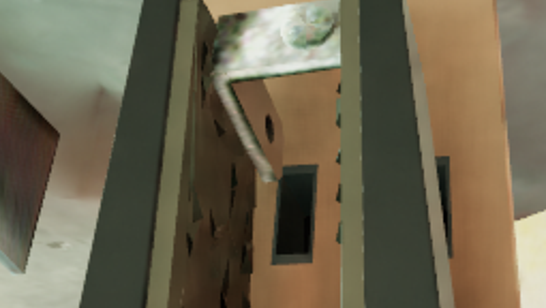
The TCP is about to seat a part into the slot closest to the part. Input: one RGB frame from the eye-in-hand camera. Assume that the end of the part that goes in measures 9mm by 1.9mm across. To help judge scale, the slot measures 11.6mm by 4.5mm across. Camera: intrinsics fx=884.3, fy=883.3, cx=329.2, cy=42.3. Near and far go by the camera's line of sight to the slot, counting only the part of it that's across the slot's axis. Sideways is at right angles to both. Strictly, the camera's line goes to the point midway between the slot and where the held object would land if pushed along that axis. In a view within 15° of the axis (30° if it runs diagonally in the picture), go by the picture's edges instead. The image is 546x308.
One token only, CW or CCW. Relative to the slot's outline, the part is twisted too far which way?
CCW
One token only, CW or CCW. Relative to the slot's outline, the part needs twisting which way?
CW
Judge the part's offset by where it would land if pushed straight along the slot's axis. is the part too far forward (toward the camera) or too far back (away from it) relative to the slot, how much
too far back, 2.8 mm
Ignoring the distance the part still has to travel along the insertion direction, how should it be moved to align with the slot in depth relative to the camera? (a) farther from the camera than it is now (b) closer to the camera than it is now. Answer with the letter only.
b
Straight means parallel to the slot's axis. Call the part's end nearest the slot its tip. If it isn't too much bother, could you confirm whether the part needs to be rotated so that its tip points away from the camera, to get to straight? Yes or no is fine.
Yes
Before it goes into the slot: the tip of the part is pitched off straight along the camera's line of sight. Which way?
Toward the lens
